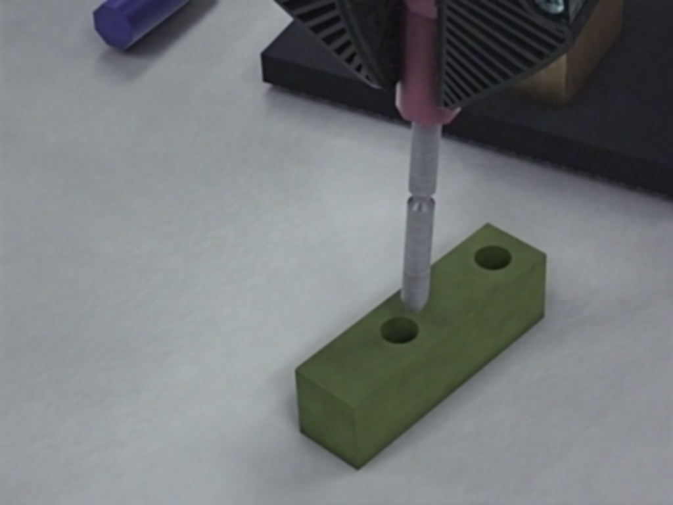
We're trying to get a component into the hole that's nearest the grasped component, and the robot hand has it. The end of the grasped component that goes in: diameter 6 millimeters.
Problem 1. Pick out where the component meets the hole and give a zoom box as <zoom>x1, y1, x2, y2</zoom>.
<zoom>300, 180, 520, 400</zoom>
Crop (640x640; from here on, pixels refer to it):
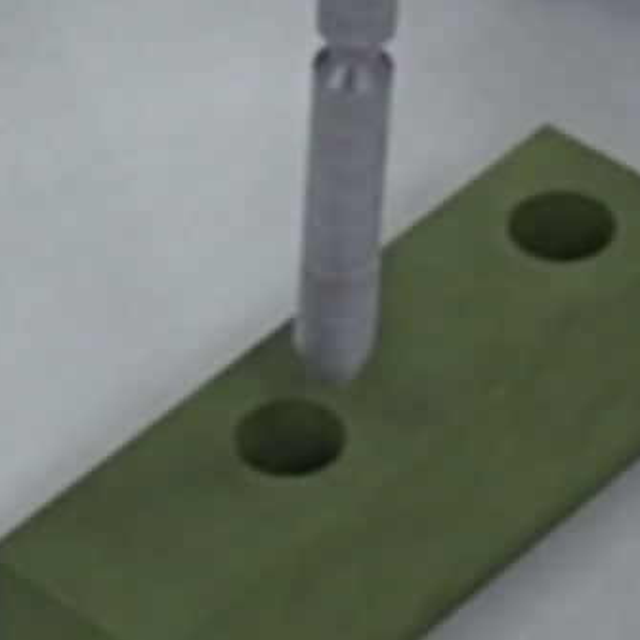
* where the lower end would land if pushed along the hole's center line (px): (332, 438)
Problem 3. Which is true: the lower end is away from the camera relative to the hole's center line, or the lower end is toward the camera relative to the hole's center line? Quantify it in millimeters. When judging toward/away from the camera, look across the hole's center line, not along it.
toward, 0.2 mm
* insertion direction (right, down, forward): [0.05, 0.76, 0.65]
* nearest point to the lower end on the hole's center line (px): (287, 373)
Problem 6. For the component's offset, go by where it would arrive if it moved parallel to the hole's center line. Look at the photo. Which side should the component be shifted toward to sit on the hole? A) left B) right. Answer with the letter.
A
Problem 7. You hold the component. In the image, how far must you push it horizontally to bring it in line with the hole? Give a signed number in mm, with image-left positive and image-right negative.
+3.3 mm
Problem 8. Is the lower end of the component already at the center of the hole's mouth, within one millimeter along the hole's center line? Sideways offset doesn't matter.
no
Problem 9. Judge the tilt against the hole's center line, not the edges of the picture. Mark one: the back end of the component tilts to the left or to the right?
right
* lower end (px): (331, 374)
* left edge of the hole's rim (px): (231, 439)
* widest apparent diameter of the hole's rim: 115 px
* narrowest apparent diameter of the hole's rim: 78 px
